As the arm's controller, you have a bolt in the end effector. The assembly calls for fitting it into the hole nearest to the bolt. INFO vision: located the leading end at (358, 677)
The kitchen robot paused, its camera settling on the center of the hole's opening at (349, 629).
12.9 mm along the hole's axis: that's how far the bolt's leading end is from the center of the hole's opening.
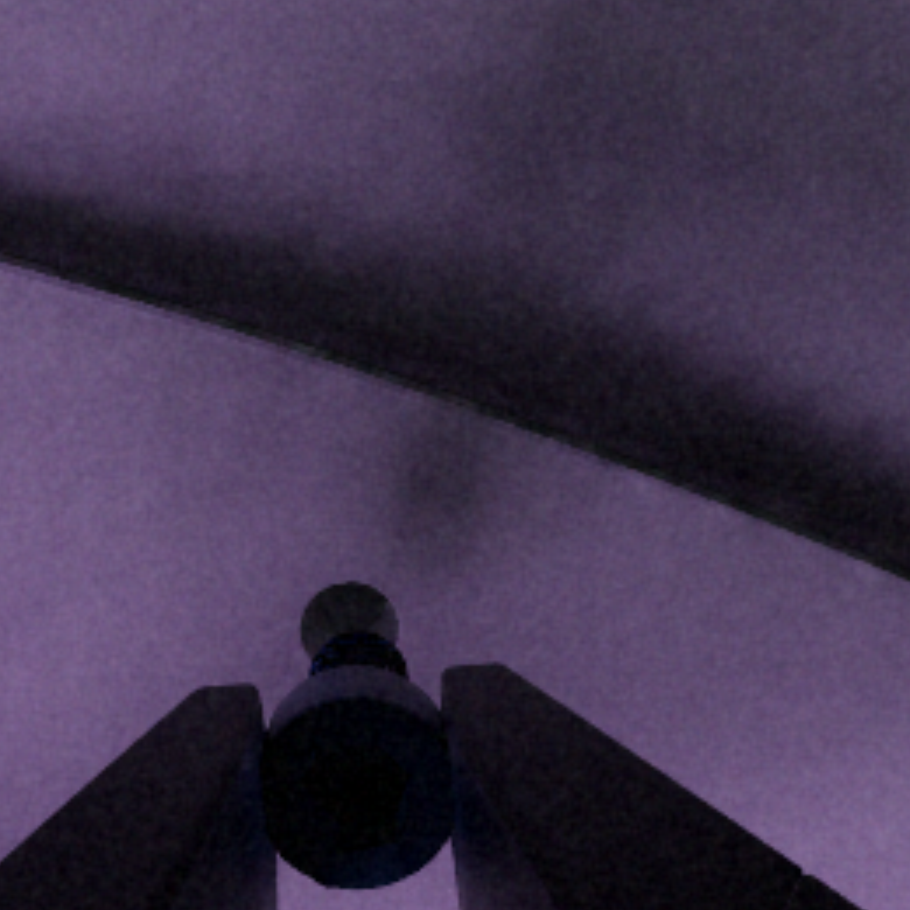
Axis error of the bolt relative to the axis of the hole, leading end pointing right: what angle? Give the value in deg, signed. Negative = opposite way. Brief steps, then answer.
Leading end at (358, 677)
20 mm back along its center line: (354, 752)
If it were straight, that would be at (372, 765)
The difference has a component of 15.7 px left
At about 14.65 px/mm, that's 15.7 / 14.65 = 1.1 mm
Its back end leans asin(1.1 / 20) = 3° that way, so its leading end points right
Answer: 3

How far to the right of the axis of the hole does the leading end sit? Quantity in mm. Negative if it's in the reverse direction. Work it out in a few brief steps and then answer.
Leading end at (358, 677), hole at (349, 629)
Gap along the axis ≈ 12.9 mm
Pushed straight in, it lands at (352, 635)
Its miss has a component of 1.5 px right
Scale that way ≈ 10.72 px/mm
Offset = 1.5 / 10.72 = 0.1 mm
Answer: 0.1

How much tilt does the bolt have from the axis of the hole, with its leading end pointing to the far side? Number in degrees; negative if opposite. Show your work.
Leading end at (358, 677)
20 mm back along its center line: (354, 752)
If it were straight, that would be at (372, 765)
The difference has a component of 16.2 px to the near side
At about 13.65 px/mm, that's 16.2 / 13.65 = 1.2 mm
Its back end leans asin(1.2 / 20) = 3° that way, so its leading end points to the far side
Answer: 3

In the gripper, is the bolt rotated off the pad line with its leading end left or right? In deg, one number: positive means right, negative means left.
1

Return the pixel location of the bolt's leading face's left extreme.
(309, 684)

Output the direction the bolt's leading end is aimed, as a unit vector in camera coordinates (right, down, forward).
[-0.07, -0.31, 0.95]

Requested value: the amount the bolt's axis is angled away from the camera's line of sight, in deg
15 deg

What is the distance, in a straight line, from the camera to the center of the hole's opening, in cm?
11.6 cm

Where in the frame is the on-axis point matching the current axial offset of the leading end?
(356, 670)
